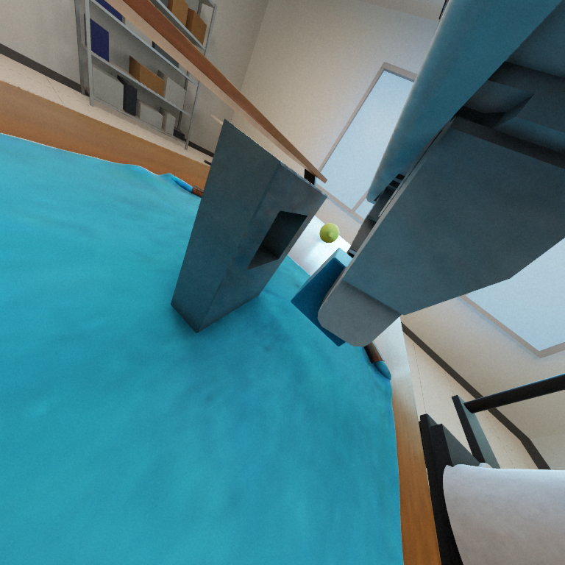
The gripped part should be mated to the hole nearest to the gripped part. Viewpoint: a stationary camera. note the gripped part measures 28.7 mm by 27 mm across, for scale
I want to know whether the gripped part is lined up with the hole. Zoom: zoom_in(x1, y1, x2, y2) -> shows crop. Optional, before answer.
zoom_in(200, 200, 340, 340)
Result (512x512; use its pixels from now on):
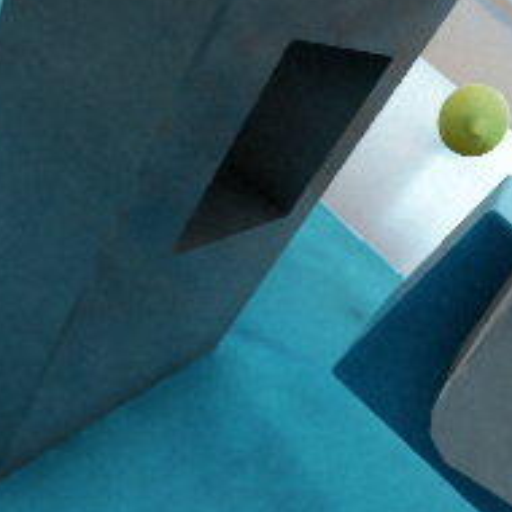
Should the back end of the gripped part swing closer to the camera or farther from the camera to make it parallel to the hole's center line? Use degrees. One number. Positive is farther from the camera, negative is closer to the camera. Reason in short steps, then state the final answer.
If it were straight, the gripped part would be seen about 87° from end-on
It's seen about 93° from end-on
Its back end leans 93 - 87 = 6° farther from the camera, so its leading end points closer to the camera
Final answer: -6
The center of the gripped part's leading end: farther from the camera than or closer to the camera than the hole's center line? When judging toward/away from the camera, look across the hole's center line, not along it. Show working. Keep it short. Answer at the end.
Leading end at [425, 263], hole at [289, 150]
Gap along the axis ≈ 23.3 mm
Pushed straight in, it lands at [296, 150]
Its miss has a component of 5.7 px farther from the camera
Scale that way ≈ 2.48 px/mm
Offset = 5.7 / 2.48 = 2.3 mm
Final answer: farther
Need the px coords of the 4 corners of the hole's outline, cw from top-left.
[291, 38], [394, 57], [287, 216], [166, 258]
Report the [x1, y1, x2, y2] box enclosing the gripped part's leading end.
[327, 170, 510, 373]
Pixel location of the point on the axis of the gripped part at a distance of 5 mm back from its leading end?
[454, 290]
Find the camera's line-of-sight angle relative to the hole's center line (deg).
71
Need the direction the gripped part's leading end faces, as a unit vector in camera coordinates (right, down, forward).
[-0.73, -0.68, 0.06]
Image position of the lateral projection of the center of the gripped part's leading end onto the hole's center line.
[422, 266]
